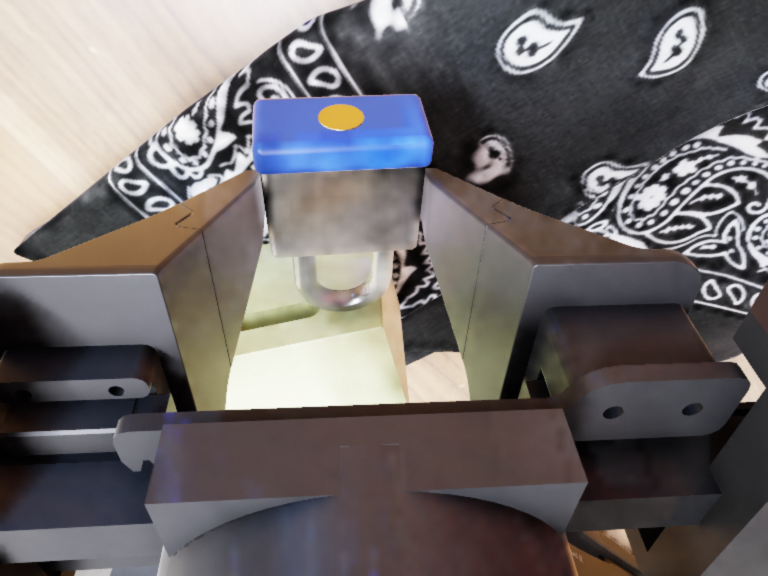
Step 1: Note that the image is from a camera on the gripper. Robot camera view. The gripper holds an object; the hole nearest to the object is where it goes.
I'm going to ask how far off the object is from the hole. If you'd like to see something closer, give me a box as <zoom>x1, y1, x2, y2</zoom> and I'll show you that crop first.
<zoom>140, 0, 570, 430</zoom>
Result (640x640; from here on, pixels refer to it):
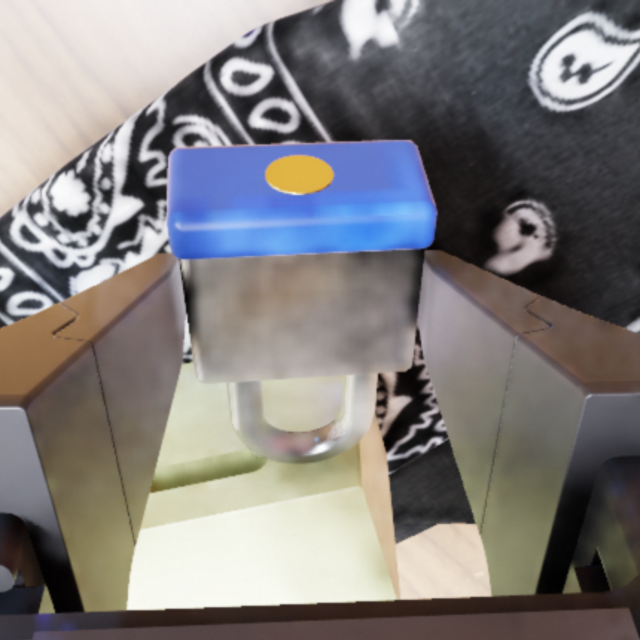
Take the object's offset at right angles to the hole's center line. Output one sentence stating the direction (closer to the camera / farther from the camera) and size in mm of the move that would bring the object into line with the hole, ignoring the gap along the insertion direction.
Move it 12.9 mm farther from the camera.
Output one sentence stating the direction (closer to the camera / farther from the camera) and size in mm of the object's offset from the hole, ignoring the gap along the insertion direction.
The object is 12.9 mm closer to the camera.
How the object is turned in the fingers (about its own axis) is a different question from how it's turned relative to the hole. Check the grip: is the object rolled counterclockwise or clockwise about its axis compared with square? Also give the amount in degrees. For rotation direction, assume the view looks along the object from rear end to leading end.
Counterclockwise, 3.5°
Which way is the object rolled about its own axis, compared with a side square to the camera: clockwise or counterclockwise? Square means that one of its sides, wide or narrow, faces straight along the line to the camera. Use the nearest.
Counterclockwise
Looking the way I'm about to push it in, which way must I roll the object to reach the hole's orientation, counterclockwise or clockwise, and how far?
Clockwise, 3.9°.
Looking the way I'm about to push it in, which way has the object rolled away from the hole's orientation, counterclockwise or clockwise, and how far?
Counterclockwise, 3.9°.
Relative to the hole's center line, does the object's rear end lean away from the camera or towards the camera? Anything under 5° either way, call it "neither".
Towards
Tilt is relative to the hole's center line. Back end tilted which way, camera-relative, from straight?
Toward the camera.
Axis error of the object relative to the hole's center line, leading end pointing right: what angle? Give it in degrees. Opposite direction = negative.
-10.7
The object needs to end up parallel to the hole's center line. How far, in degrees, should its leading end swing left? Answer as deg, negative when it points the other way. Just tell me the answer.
-10.7
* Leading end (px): (303, 458)
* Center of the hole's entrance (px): (201, 470)
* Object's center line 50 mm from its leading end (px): (300, 276)
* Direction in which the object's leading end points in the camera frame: [-0.04, 0.67, 0.74]
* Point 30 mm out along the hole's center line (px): (153, 363)
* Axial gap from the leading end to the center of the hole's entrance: 2.2 mm
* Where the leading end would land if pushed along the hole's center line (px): (306, 466)
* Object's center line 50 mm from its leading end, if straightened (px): (232, 255)
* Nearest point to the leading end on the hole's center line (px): (198, 463)
